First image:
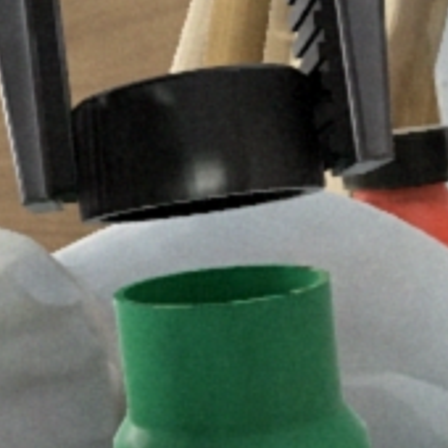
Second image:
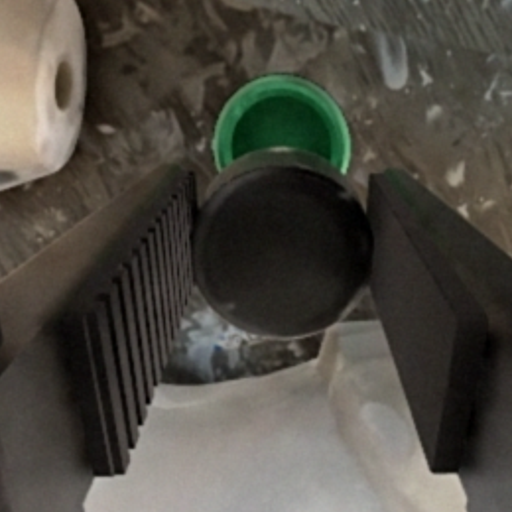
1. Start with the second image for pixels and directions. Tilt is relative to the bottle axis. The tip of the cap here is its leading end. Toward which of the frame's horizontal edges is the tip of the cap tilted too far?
Toward the top edge

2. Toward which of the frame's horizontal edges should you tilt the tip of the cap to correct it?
Toward the bottom edge

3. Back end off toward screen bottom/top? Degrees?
Toward screen bottom, 10.2°

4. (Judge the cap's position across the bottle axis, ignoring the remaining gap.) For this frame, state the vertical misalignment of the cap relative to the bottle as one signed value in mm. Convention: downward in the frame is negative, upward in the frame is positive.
-17 mm

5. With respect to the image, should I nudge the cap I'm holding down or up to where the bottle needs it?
up
